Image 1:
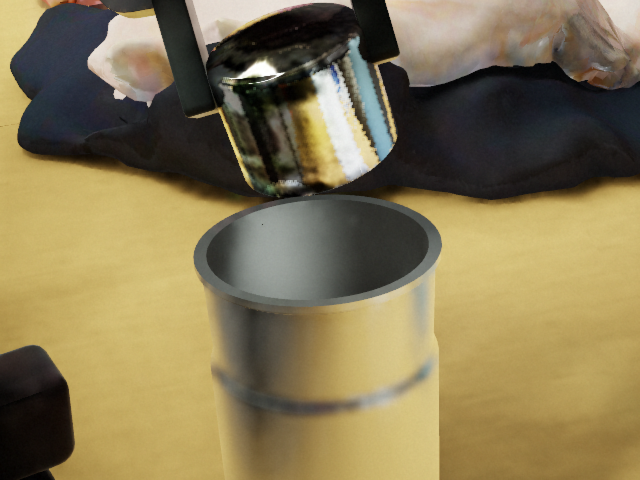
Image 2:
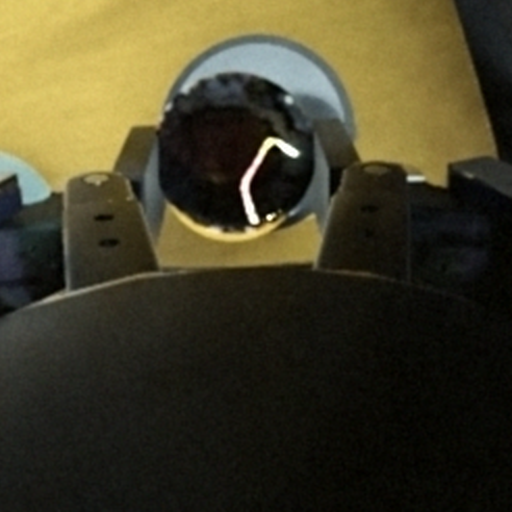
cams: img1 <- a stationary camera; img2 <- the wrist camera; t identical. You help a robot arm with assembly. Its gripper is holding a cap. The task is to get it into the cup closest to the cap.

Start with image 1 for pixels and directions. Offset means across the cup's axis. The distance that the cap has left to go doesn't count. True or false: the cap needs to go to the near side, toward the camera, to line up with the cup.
True
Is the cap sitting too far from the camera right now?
Yes
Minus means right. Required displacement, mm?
2 mm
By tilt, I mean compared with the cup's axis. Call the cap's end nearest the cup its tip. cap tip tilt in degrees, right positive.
14
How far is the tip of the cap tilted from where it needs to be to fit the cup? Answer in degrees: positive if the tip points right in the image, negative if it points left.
+14°
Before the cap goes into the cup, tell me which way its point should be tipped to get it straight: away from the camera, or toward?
Toward
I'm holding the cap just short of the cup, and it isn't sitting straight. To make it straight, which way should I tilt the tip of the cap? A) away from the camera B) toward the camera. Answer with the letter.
B
